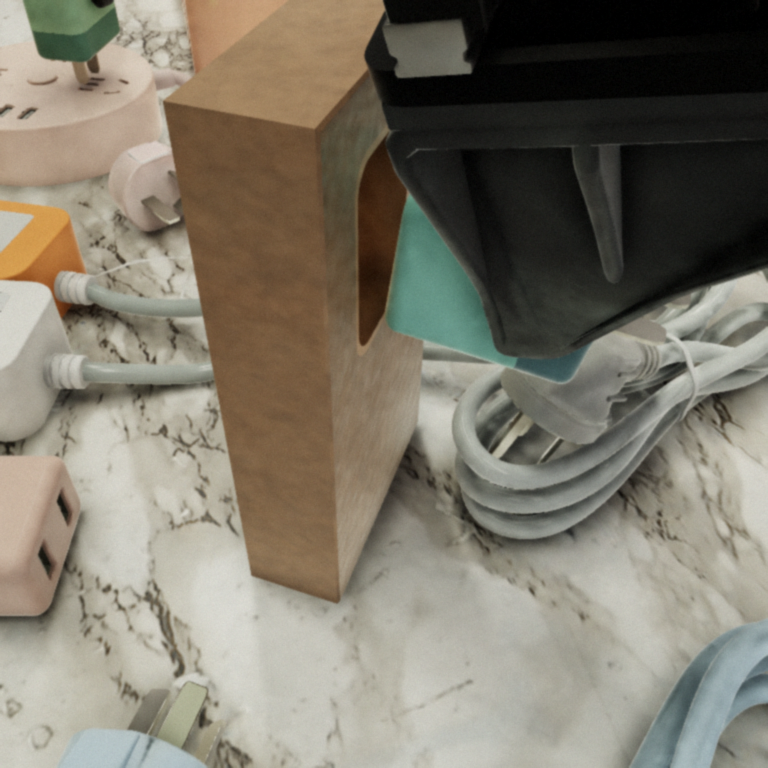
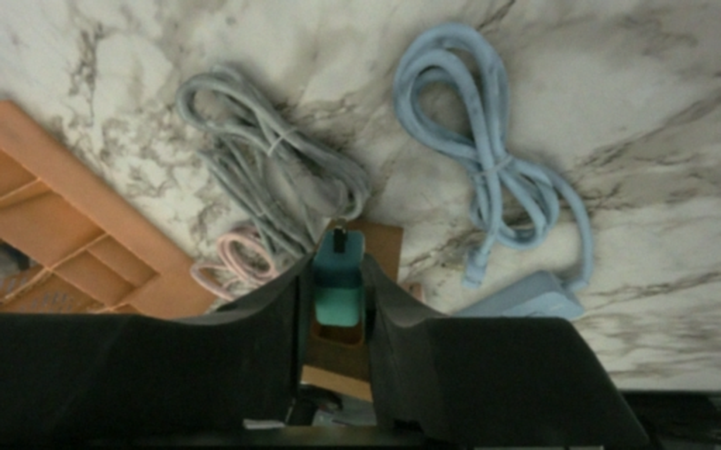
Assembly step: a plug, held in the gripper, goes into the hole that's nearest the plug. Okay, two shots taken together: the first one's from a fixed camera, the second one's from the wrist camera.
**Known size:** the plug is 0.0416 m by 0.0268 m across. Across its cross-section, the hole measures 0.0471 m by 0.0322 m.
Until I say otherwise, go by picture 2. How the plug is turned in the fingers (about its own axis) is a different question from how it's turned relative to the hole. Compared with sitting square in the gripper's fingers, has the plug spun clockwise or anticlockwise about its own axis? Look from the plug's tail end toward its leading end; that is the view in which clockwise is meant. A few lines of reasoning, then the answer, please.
Across its leading end, its midline runs from (323, 300) to (359, 303)
Square in the fingers, that would run from (322, 301) to (359, 301)
So it's rolled about 5° clockwise
Final answer: clockwise
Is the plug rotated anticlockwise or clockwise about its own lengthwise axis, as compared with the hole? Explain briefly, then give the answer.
Across its leading end, its midline runs from (323, 300) to (359, 303)
Matched to the hole, that would run from (323, 298) to (359, 305)
So it's rolled about 9° anticlockwise
Final answer: anticlockwise
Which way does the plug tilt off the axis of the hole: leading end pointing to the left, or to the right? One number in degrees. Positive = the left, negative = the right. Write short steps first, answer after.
Leading end at (341, 301)
50 mm back along its center line: (340, 239)
If it were straight, that would be at (341, 248)
The difference has a component of 0.9 px to the left
At about 1.77 px/mm, that's 0.9 / 1.77 = 0.5 mm
Its tail end leans asin(0.5 / 50) = 1° that way, so its leading end points to the right
Final answer: -1
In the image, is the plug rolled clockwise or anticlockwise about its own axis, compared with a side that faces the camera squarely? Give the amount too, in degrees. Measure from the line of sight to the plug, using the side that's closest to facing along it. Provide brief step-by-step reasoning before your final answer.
Across its leading end, its midline runs from (323, 300) to (359, 303)
Square to the camera, that would run from (322, 302) to (359, 301)
So it's rolled about 8° clockwise
Final answer: clockwise, 8°
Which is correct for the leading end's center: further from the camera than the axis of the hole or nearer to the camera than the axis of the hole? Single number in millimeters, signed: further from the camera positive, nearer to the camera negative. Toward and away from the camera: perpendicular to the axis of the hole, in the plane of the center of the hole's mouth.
1.7
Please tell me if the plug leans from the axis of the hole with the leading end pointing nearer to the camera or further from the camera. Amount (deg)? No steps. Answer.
nearer, 9°
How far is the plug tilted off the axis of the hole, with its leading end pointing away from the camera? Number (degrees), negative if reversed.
-9
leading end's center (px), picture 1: (406, 236)
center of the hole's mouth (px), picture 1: (383, 234)
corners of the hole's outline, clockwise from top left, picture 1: (410, 101), (403, 278), (359, 358), (357, 173)
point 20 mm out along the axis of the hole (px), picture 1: (471, 252)
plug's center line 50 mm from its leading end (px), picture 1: (623, 303)
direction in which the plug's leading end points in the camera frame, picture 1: [-0.95, -0.31, 0.08]
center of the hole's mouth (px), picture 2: (344, 307)
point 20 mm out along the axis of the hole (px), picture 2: (344, 289)
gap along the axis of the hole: 4.4 mm
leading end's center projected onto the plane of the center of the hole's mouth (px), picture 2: (341, 305)
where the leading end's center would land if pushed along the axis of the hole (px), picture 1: (387, 232)
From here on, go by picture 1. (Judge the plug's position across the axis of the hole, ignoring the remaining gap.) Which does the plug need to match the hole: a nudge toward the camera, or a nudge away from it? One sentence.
It needs a nudge toward the camera.
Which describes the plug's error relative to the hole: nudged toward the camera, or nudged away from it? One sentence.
It's nudged away from the camera.
